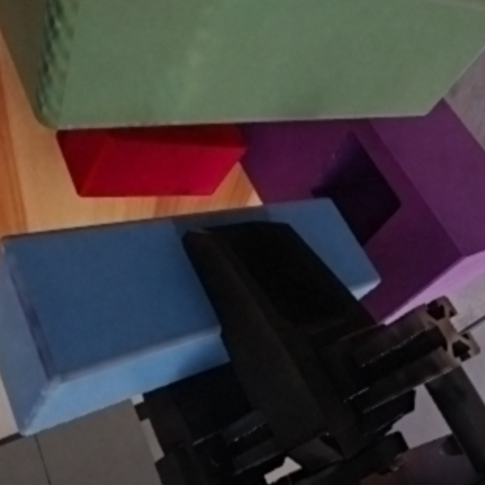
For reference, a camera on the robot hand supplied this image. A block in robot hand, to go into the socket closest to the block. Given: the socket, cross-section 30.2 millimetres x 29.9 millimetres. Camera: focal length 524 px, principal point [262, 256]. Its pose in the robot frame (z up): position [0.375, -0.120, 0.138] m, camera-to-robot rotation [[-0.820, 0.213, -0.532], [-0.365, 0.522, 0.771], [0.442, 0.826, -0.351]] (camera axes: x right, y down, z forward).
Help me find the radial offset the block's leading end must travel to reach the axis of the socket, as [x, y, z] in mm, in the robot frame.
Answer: [0.0, -4.3, -18.4]
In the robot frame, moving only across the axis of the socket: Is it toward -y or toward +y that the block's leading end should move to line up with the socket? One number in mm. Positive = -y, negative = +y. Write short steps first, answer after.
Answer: Move toward the bottom of the picture ≈ -18.5 mm, along [0.00, 0.43, 0.90]
Move further from the camera ≈ 4.1 mm, along [0.00, 0.90, -0.43]
y: -18.5 × 0.43 + 4.1 × 0.9 = -4.3 mm
So: 4.3
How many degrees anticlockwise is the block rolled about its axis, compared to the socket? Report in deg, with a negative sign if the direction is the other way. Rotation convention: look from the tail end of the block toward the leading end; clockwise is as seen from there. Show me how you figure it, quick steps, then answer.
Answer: Across its leading end, its midline runs from [303, 224] to [351, 305]
Matched to the socket, that would run from [302, 224] to [352, 305]
So it's rolled about 1° clockwise
So: -1
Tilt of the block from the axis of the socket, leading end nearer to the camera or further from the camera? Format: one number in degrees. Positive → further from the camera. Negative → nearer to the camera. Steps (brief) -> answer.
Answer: If it were straight, the block would be seen about 51° from end-on
It's seen about 42° from end-on
Its tail end leans 51 - 42 = 9° nearer to the camera, so its leading end points further from the camera
So: 9
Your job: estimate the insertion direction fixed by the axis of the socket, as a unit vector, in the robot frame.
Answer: [-1.00, 0.00, 0.00]
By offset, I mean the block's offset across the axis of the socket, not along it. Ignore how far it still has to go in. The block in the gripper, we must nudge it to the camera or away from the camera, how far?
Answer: Away from the camera, 4.1 mm.
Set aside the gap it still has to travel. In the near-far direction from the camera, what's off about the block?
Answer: It's too near the camera.
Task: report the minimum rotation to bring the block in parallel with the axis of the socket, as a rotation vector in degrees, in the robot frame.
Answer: [0, 2, 9]
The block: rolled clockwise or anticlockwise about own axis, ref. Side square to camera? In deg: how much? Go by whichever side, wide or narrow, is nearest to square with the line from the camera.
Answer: 22 deg anticlockwise
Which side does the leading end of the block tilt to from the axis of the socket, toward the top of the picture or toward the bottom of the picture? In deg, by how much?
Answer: 2 deg down
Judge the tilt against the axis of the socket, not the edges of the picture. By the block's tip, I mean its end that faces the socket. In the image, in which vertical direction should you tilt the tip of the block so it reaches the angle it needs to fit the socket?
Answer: Up
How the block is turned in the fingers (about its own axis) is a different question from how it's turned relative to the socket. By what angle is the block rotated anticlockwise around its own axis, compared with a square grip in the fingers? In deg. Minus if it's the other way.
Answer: 2
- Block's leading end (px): [326, 263]
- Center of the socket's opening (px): [351, 196]
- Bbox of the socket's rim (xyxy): [308, 128, 402, 258]
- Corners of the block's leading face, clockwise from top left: [330, 194], [385, 280], [322, 328], [278, 250]
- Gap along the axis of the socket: 19.6 mm
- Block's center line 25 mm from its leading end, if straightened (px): [257, 284]
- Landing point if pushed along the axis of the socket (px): [373, 250]
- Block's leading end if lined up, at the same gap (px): [303, 205]
